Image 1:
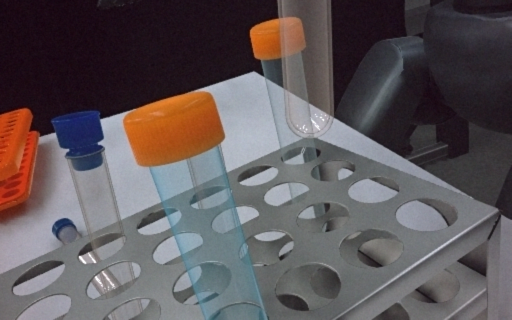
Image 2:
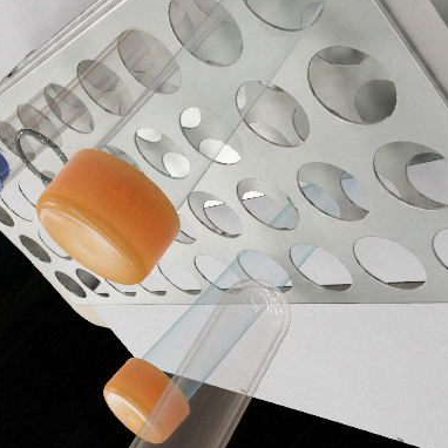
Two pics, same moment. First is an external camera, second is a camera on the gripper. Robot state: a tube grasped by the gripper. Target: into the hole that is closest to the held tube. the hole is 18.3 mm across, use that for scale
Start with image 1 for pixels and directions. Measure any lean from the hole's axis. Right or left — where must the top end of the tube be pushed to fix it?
It must be pushed to the left.
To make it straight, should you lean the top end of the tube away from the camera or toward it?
toward
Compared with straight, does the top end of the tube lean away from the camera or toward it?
away
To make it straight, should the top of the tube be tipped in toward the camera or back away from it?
It should be tipped 5 degrees in toward the camera.
